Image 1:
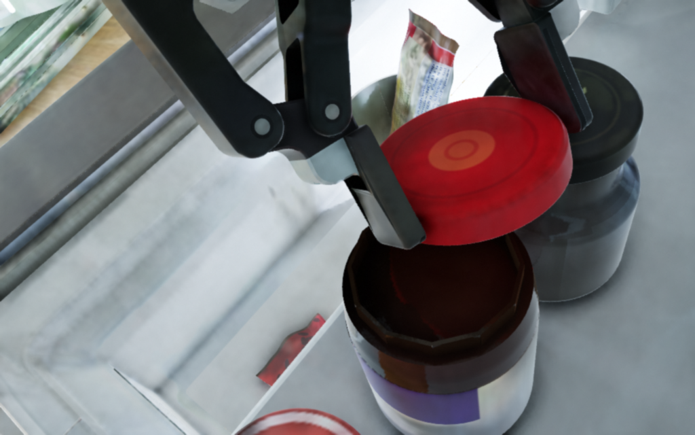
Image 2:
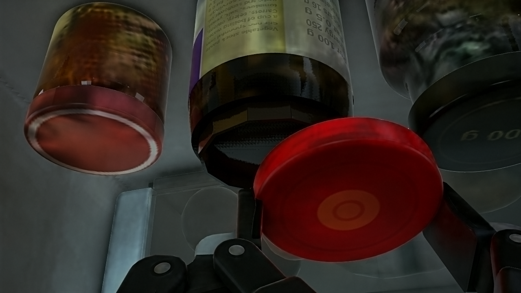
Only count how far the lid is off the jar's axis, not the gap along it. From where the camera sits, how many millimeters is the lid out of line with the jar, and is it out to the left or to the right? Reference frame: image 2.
25.4 mm, to the right

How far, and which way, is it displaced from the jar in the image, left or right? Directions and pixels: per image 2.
25.4 mm right

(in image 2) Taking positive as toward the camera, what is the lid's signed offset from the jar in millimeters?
+5.8 mm

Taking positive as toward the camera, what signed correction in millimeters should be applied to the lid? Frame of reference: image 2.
-5.8 mm

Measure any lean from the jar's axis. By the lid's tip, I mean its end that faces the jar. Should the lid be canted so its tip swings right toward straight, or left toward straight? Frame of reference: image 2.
Right

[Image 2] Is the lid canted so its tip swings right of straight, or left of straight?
Left

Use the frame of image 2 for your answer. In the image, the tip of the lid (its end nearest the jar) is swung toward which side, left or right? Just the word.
left

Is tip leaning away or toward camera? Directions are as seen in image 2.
away

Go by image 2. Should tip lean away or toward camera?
toward

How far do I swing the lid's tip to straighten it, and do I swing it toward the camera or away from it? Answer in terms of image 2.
16°, toward the camera
